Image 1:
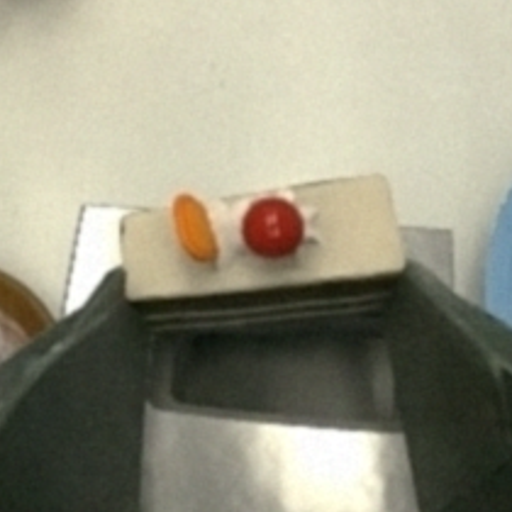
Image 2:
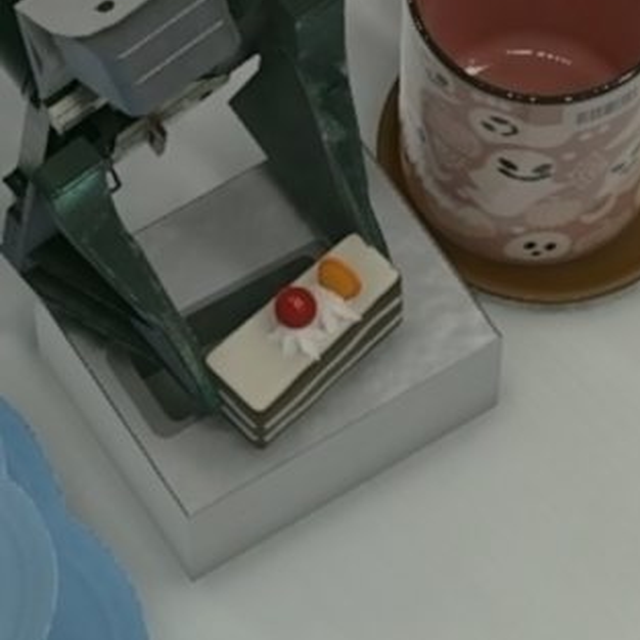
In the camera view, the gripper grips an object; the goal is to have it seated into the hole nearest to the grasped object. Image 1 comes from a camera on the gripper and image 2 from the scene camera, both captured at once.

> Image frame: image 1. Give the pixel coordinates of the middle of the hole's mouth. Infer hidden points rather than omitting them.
(294, 365)
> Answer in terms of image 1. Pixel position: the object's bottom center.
(260, 284)
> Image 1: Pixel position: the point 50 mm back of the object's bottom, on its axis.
(260, 209)
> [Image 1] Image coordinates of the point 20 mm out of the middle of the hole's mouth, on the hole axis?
(297, 353)
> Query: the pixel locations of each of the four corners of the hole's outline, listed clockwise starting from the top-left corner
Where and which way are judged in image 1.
(179, 303), (414, 319), (413, 423), (167, 408)
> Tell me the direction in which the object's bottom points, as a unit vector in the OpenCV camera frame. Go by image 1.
[-0.05, 0.41, 0.91]
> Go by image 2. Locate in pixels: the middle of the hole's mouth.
(239, 335)
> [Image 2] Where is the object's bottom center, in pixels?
(305, 362)
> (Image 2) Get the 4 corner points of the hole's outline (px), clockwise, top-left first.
(122, 350), (306, 247), (357, 320), (173, 426)
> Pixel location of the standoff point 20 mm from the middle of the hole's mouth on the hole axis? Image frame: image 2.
(239, 308)
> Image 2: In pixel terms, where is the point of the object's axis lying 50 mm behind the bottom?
(305, 298)
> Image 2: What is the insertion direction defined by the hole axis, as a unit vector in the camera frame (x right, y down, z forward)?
[-0.07, 0.40, 0.91]
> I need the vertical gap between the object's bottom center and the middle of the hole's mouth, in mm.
6.1 mm
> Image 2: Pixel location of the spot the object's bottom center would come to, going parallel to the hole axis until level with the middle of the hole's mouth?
(305, 370)
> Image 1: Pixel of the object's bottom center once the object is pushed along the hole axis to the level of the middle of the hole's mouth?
(260, 290)
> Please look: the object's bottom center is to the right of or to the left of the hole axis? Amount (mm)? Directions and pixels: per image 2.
right, 20.8 mm
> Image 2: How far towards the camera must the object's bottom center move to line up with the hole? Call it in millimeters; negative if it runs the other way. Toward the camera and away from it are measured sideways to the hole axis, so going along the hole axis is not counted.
-12.5
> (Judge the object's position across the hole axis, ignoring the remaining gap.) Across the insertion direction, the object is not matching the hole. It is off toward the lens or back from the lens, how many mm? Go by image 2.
Toward the lens, 12.5 mm.
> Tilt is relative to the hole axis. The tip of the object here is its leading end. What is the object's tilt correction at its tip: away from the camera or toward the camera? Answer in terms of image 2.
The tip needs 2° toward the camera.
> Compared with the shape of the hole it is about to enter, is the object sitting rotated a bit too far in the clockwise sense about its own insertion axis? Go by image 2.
No
